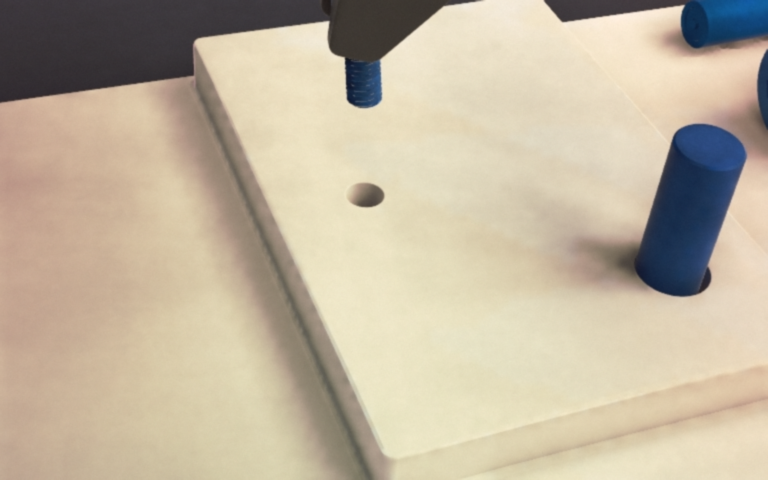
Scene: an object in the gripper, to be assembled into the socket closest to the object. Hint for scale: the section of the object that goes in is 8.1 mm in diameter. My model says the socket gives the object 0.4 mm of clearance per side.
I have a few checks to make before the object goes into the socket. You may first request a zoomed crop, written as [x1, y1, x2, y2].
[270, 30, 510, 270]
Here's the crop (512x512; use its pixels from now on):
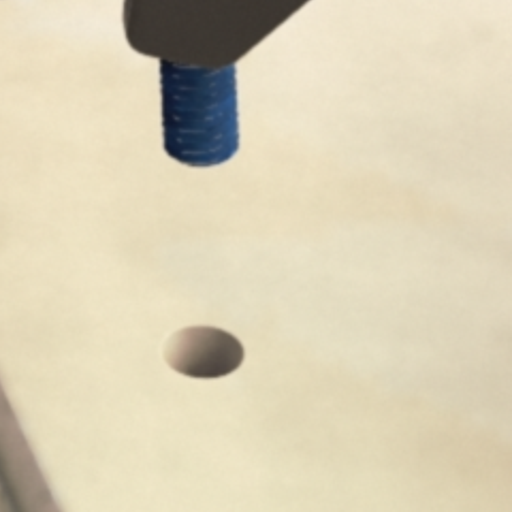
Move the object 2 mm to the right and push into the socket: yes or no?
No. Swing the object's top 5 degrees to the right and 2 degrees away from the viewer, pivoting on its bottom. Then make that move, and slide it straight in.
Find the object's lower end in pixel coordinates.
[201, 146]
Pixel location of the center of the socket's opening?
[202, 350]
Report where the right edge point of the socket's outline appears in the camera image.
[243, 353]
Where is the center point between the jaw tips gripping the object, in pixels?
[175, 19]
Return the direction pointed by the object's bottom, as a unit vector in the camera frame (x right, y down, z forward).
[0.02, 0.72, 0.69]
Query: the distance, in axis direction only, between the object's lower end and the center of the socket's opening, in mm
28 mm
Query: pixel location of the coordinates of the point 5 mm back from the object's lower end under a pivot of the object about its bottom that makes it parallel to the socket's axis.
[204, 106]
